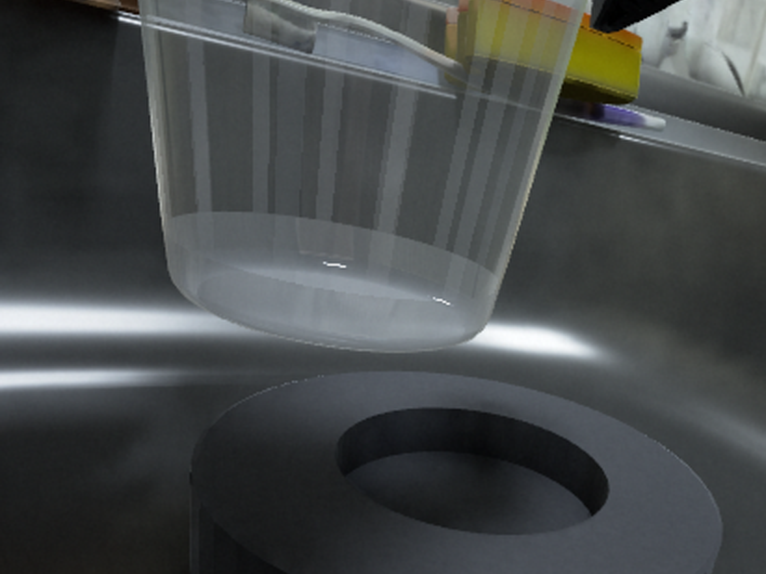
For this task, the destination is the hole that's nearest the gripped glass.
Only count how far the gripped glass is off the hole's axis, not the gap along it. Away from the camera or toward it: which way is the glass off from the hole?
toward

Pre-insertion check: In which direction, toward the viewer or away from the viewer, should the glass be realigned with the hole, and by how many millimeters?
Away from the viewer, 2.9 mm

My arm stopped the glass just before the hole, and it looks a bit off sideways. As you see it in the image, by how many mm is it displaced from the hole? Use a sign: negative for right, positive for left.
+34.8 mm

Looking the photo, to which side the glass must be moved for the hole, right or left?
Right
